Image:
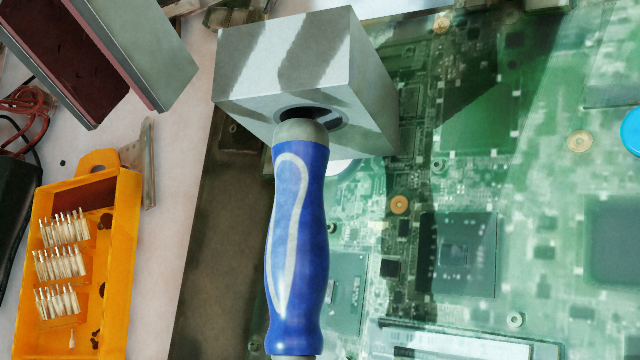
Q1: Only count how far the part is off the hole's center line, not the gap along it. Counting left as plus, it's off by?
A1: 3.7 mm

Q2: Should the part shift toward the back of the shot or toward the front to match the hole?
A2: Toward the front

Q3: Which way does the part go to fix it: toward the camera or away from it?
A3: Toward the camera, 1.5 mm.
